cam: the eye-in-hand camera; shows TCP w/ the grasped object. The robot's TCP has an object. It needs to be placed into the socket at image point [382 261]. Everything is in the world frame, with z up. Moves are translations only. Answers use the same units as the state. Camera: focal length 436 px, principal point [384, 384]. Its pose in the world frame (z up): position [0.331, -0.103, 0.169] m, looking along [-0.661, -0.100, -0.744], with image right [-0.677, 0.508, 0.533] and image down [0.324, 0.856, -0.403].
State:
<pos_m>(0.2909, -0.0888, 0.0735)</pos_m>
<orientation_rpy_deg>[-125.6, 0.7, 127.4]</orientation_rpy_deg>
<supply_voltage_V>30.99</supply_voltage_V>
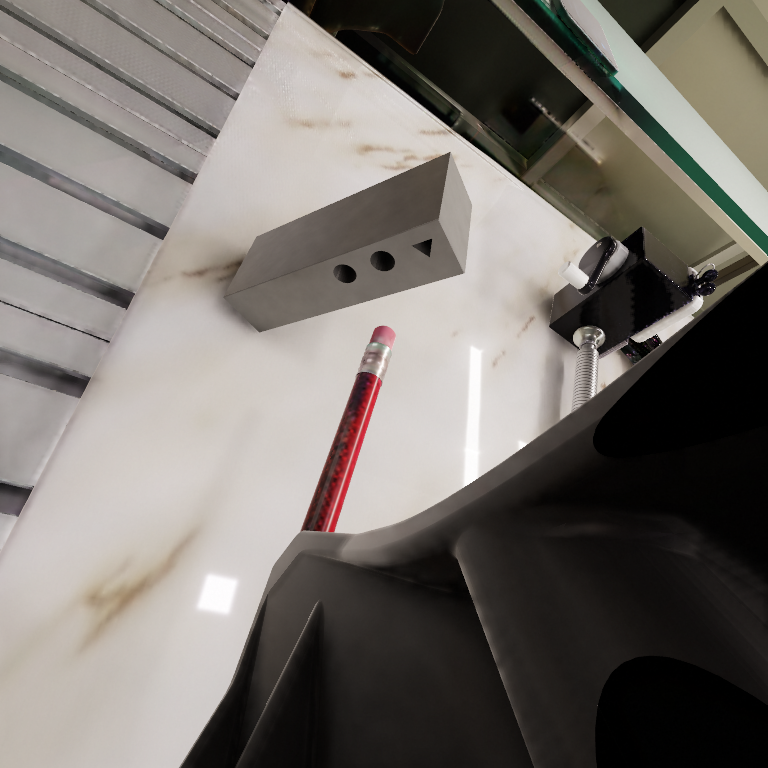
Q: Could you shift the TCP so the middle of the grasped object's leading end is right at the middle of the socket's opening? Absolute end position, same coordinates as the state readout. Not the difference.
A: (0.2719, -0.1137, 0.0713)
